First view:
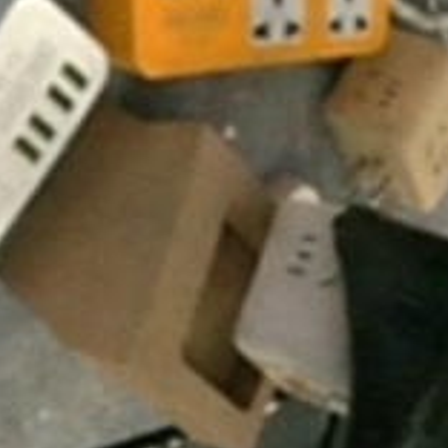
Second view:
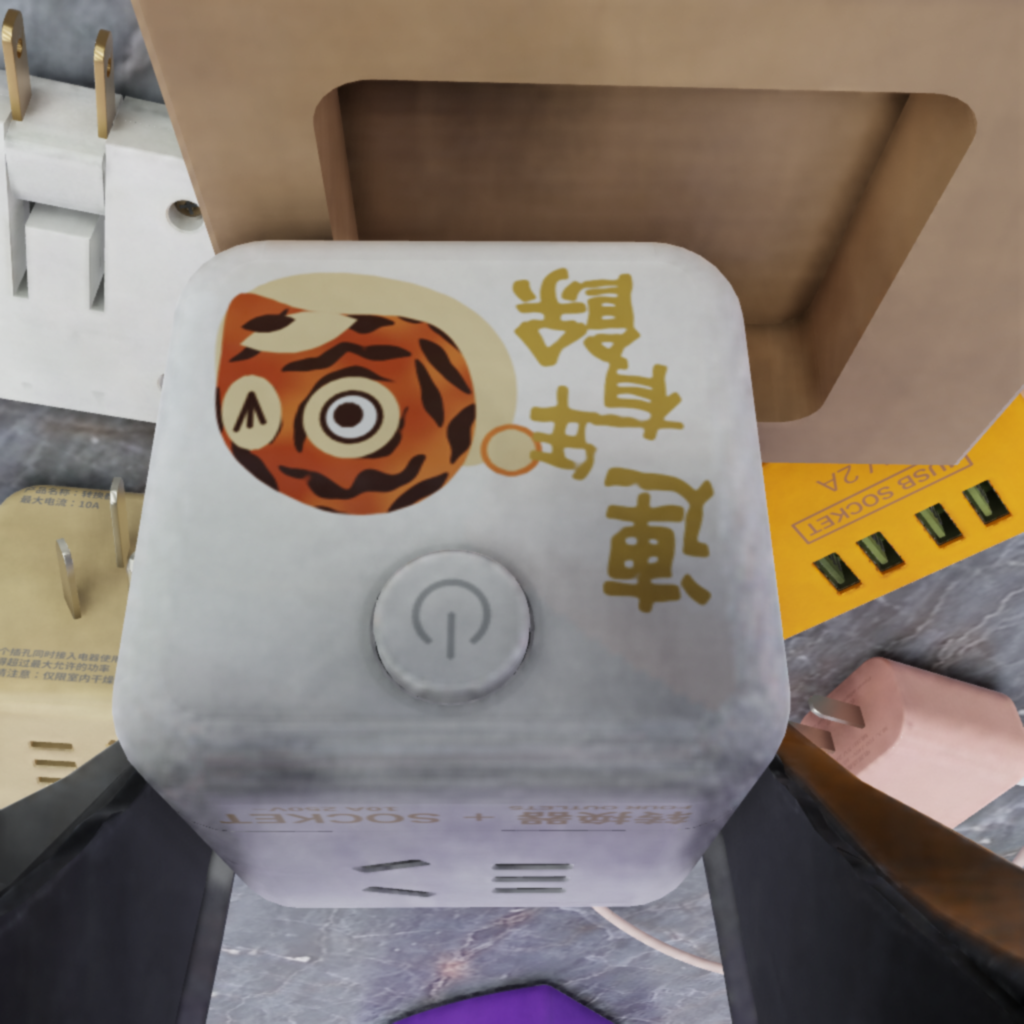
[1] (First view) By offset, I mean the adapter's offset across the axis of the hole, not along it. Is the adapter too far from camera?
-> Yes

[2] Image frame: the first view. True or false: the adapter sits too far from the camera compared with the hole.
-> True

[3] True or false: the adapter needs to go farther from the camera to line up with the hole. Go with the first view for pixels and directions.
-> False

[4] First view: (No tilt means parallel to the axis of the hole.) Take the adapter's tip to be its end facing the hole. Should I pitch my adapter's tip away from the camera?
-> No.

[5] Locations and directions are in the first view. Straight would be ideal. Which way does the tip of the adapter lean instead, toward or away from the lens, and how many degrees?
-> Away from the lens, 2°

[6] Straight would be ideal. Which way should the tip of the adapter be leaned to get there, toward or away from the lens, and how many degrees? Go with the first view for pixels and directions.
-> Toward the lens, 2°

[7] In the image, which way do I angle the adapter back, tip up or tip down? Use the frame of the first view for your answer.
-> Tip down

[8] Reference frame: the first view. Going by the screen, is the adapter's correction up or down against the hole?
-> The correction is down on the screen.

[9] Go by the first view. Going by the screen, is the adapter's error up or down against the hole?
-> The error is up on the screen.
